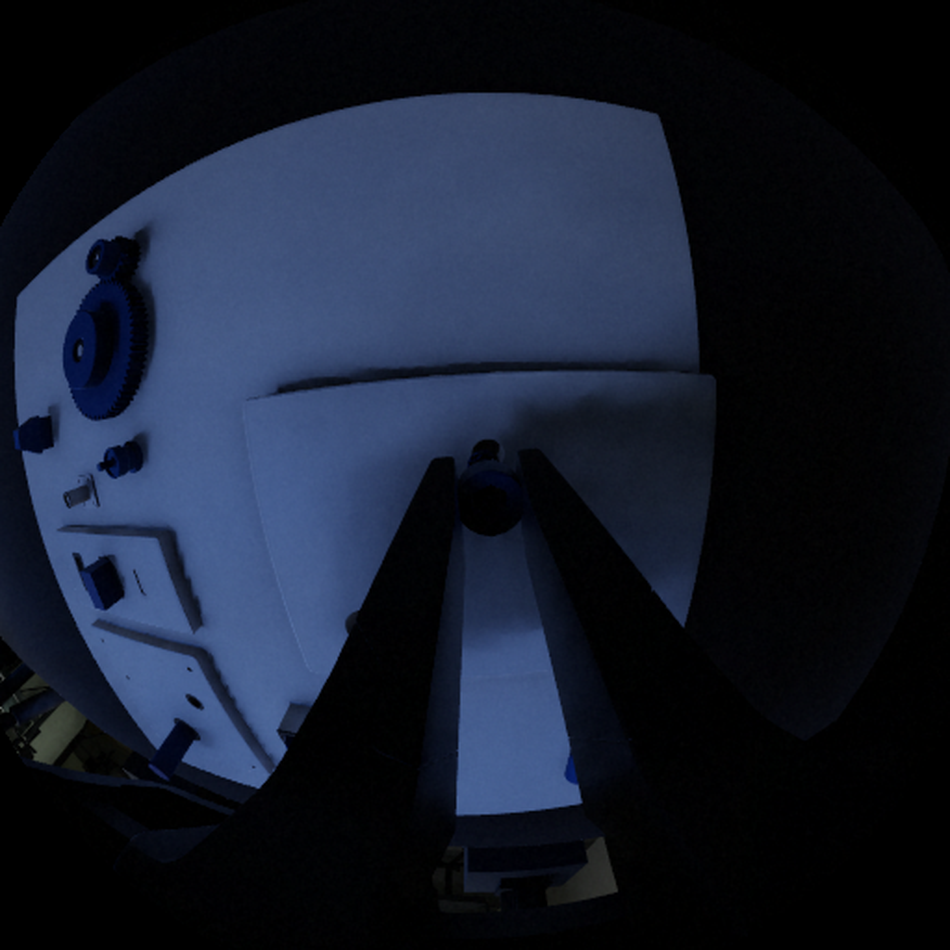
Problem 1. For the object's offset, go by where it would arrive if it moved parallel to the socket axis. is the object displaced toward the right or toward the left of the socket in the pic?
toward the left
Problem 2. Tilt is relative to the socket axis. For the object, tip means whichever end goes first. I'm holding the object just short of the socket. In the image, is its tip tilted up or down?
Up
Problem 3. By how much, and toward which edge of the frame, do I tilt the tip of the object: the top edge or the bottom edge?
2° toward the bottom edge
